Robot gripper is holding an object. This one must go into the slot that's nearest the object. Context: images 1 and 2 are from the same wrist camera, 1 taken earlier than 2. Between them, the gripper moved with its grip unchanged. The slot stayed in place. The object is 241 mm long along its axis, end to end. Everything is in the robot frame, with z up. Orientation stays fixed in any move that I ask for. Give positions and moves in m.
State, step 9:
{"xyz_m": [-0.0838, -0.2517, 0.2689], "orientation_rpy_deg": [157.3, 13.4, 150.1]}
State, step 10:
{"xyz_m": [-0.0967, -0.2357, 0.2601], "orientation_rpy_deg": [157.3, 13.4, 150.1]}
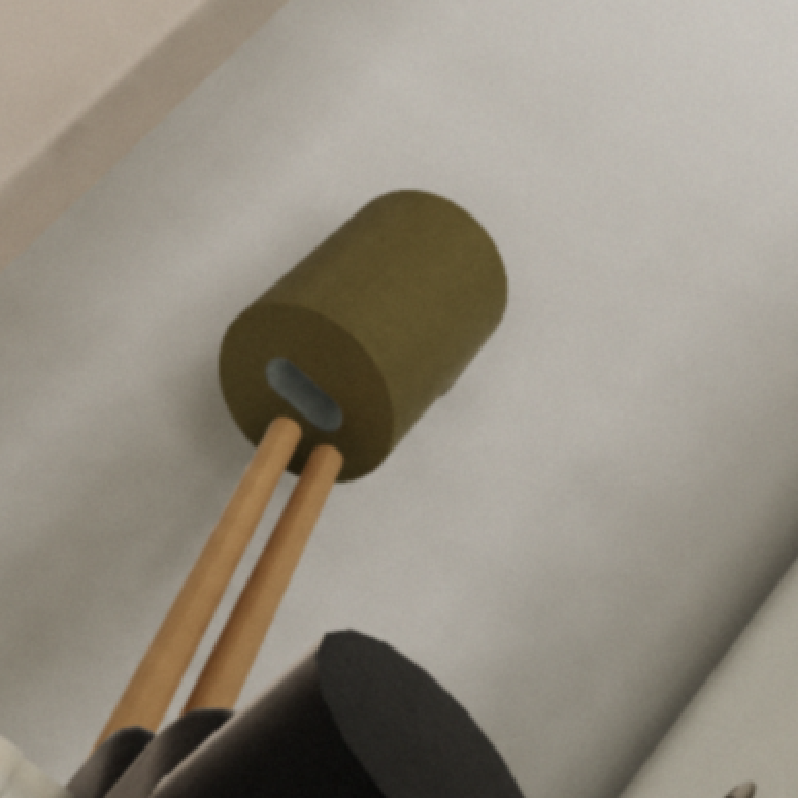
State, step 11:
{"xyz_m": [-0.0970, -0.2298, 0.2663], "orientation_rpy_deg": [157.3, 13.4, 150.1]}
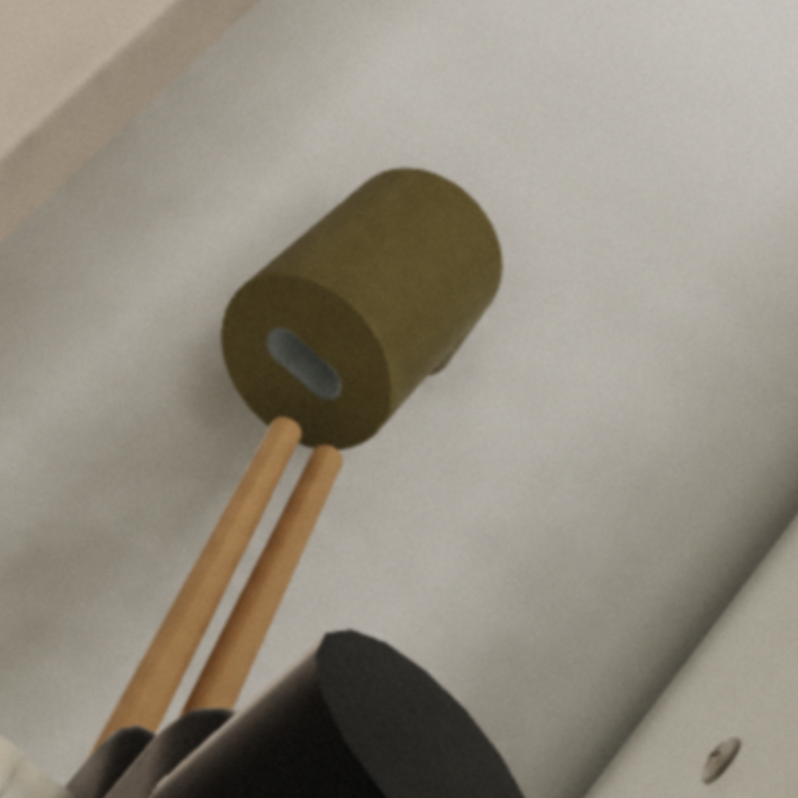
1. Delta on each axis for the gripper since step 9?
[-0.0132, 0.0219, -0.0026]
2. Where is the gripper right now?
[-0.0970, -0.2298, 0.2663]
